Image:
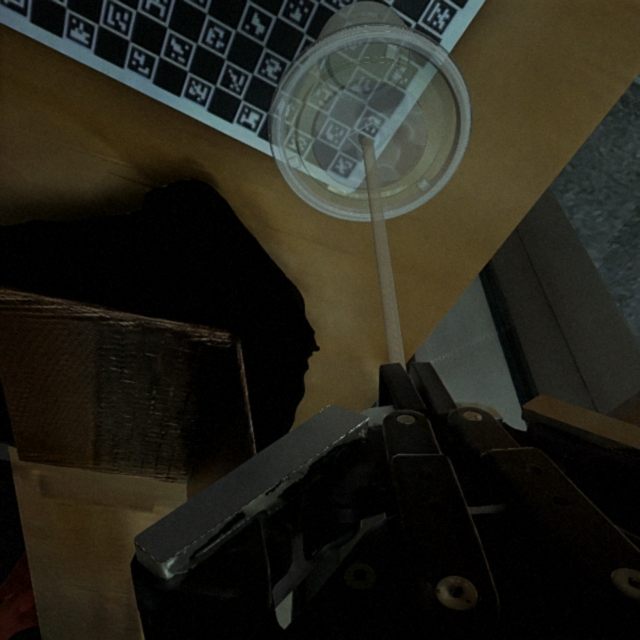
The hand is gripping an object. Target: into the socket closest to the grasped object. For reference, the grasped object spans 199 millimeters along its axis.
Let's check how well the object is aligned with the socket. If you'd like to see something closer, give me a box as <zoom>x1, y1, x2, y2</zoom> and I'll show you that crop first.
<zoom>320, 110, 420, 210</zoom>
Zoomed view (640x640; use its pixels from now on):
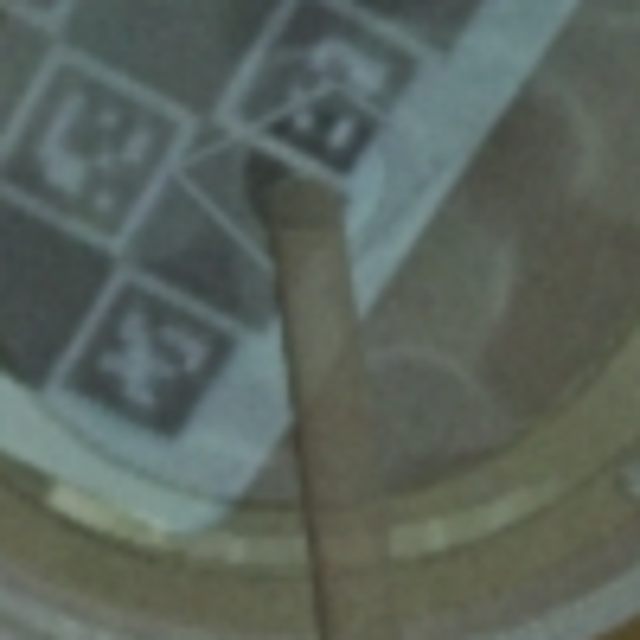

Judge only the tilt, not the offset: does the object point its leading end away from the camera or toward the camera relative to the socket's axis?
Toward

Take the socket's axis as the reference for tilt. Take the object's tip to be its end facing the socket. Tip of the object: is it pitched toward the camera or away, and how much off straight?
Toward, 13°

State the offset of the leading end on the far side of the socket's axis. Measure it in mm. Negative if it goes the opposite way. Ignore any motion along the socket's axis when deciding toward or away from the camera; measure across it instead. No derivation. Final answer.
-0.2

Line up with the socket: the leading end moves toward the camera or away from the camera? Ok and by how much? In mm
Away, 0.2 mm
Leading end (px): (303, 203)
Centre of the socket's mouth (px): (301, 198)
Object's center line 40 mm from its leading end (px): (353, 575)
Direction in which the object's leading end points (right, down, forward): [-0.04, -0.85, 0.52]
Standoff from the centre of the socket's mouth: 1.3 mm
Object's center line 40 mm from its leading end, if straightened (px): (336, 475)
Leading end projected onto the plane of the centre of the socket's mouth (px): (302, 195)
